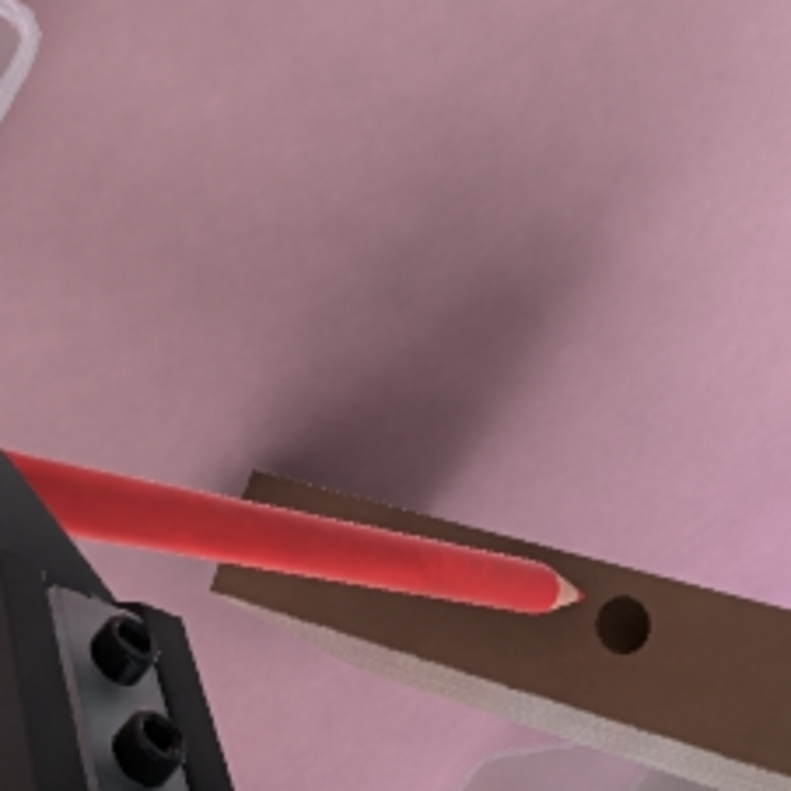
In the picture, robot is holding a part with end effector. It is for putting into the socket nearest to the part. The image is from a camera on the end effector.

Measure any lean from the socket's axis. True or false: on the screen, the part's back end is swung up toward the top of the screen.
False

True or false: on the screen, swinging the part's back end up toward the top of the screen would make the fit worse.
False

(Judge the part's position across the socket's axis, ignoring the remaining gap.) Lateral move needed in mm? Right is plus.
4.1 mm

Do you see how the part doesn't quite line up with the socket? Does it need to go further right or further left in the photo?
It needs to go further right.

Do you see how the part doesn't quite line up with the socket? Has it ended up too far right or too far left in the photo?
It's ended up too far left.

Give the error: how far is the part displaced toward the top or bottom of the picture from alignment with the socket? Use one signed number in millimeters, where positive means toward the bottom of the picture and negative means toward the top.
-3.3 mm

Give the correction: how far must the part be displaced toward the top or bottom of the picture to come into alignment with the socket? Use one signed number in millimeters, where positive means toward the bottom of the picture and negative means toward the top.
+3.3 mm

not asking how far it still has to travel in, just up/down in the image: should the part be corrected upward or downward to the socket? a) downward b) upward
a

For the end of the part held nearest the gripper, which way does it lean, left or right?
left
